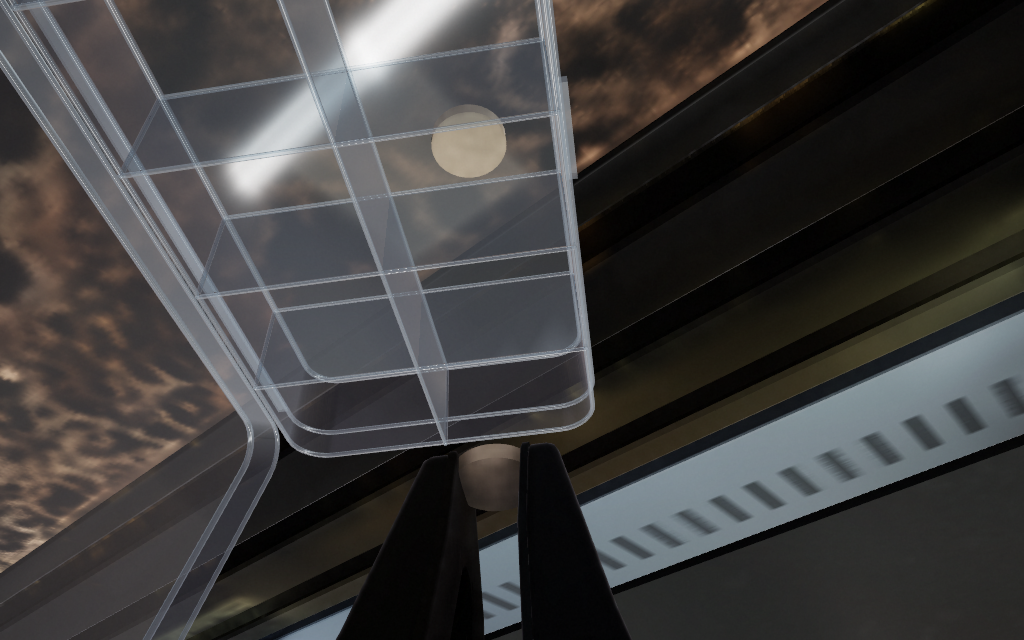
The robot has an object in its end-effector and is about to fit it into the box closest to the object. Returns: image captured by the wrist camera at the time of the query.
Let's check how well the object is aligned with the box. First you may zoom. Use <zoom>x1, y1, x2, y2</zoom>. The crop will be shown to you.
<zoom>280, 150, 700, 570</zoom>
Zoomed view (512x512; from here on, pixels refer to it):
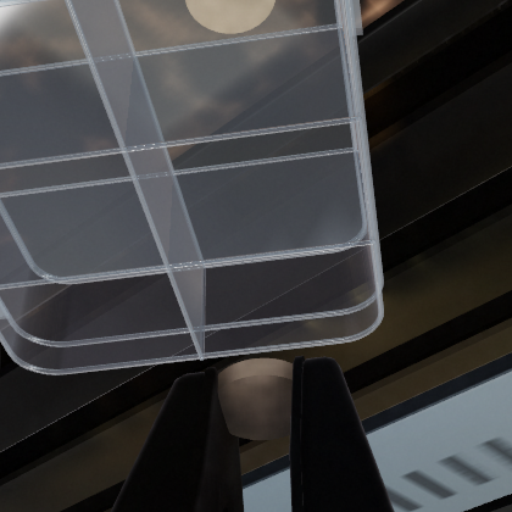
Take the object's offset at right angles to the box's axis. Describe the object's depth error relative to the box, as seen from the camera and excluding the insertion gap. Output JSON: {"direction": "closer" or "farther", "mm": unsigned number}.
{"direction": "closer", "mm": 1.6}
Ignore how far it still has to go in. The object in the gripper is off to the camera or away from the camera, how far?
To the camera, 1.6 mm.
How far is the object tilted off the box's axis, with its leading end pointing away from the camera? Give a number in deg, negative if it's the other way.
7
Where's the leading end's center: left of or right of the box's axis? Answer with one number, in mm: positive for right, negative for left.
0.1
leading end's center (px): (262, 382)
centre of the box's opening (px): (255, 199)
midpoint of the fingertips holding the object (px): (265, 392)
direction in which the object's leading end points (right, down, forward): [-0.03, -0.66, 0.75]
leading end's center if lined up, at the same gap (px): (261, 390)
